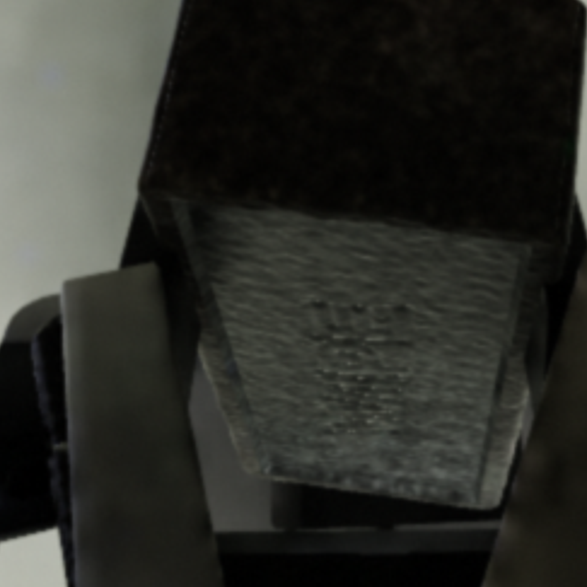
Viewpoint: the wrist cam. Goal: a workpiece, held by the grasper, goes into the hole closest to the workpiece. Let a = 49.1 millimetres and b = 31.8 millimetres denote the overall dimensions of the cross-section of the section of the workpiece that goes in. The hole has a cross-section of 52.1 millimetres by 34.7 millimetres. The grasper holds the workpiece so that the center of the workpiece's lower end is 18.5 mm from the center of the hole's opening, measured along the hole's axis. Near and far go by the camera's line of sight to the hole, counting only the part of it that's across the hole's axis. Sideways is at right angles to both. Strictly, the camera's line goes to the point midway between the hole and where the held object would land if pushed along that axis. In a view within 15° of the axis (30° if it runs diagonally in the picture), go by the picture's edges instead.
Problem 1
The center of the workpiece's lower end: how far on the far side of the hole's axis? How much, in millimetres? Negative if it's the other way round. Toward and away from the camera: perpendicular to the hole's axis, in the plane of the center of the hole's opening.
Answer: 0
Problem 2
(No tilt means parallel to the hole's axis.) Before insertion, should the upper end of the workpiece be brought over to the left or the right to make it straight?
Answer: left
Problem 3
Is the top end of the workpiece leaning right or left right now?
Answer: Right
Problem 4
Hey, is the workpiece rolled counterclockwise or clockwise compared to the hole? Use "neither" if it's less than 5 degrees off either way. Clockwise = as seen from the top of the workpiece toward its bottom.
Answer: clockwise
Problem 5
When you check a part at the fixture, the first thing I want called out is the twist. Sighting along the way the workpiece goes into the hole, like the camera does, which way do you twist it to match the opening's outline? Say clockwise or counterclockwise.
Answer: counterclockwise
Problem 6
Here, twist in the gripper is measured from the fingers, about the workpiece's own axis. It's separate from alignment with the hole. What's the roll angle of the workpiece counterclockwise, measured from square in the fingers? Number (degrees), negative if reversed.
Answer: -9.1
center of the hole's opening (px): [395, 440]
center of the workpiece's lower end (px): [381, 415]
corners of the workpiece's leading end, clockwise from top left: [280, 324], [507, 354], [490, 512], [251, 478]
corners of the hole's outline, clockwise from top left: [273, 368], [516, 351], [527, 519], [270, 531]
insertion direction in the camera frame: [0.20, 0.43, 0.88]
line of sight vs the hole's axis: 17.9 degrees
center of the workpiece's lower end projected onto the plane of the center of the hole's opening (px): [397, 440]
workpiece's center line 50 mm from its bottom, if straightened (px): [328, 327]
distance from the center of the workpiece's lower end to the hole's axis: 0 mm
